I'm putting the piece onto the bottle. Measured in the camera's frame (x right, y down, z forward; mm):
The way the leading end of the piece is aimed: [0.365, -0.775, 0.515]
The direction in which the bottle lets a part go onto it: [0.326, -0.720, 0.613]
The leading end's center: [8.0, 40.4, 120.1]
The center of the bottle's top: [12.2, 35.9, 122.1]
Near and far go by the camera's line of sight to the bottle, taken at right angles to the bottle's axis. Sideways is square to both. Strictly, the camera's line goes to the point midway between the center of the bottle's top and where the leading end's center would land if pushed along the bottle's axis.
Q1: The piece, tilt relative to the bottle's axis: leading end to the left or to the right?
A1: Right

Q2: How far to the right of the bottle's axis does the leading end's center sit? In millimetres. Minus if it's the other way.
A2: -2

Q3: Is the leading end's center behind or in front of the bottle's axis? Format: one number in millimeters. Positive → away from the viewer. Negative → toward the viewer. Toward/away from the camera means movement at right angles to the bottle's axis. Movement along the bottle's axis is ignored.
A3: +2

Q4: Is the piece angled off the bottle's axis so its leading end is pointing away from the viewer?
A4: No
